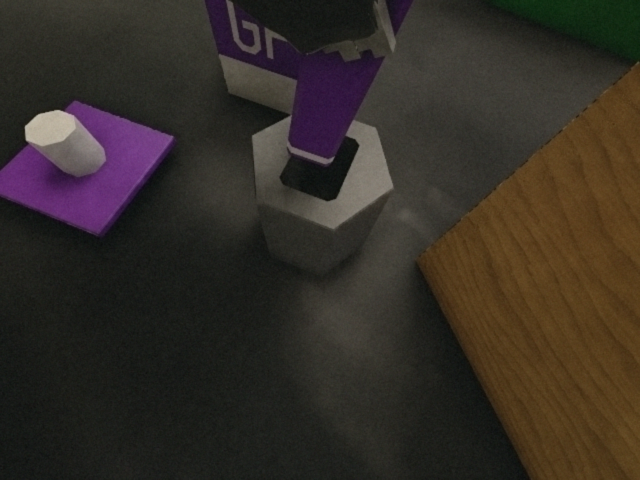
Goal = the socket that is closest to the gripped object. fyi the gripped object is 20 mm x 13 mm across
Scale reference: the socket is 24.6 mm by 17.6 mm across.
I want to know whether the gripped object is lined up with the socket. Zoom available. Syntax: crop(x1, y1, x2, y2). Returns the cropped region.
crop(180, 0, 450, 270)
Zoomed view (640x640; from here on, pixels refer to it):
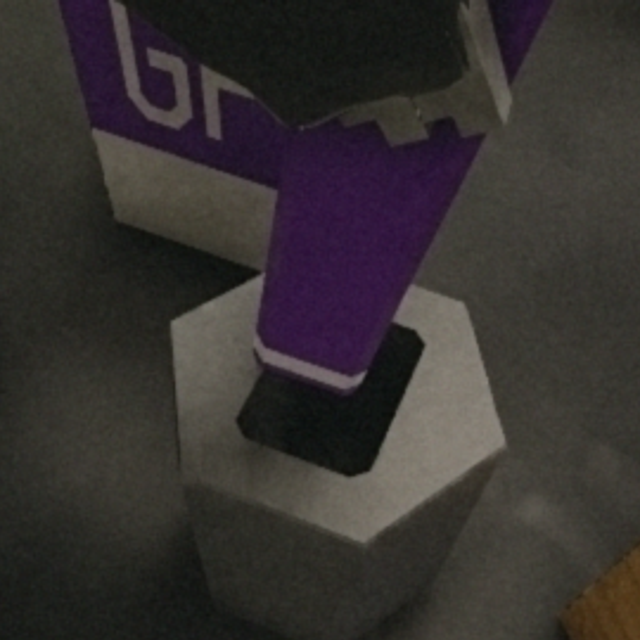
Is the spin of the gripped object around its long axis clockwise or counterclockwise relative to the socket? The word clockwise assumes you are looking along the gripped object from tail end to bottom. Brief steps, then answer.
Across its bottom, its midline runs from [271, 298] to [371, 333]
Matched to the socket, that would run from [274, 292] to [369, 340]
So it's rolled about 8° counterclockwise
=> Counterclockwise
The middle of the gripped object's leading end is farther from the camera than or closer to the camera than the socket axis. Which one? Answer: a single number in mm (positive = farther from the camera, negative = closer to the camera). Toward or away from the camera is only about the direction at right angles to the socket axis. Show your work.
Bottom at [322, 316], socket at [334, 381]
Gap along the axis ≈ 4.6 mm
Pushed straight in, it lands at [320, 342]
Its miss has a component of 37.1 px farther from the camera
Scale that way ≈ 6.25 px/mm
Offset = 37.1 / 6.25 = 5.9 mm
=> 5.9
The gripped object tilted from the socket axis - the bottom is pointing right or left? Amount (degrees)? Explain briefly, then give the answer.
Bottom at [322, 316]
20 mm back along its center line: [359, 200]
If it were straight, that would be at [333, 163]
The difference has a component of 28.7 px right
At about 10.5 px/mm, that's 28.7 / 10.5 = 2.7 mm
Its tail end leans asin(2.7 / 20) = 8° that way, so its bottom points left
=> Left, 8 degrees
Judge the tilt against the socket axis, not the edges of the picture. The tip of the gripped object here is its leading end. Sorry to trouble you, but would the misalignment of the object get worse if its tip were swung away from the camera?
Yes
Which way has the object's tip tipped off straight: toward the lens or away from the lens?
Away from the lens, by 11°.
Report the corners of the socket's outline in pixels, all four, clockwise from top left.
[306, 291], [430, 335], [365, 483], [228, 431]
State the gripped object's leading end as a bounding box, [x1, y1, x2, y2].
[248, 230, 390, 404]
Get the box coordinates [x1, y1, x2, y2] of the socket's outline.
[228, 291, 430, 483]
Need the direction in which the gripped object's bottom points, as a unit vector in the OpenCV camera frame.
[-0.19, 0.19, 0.96]
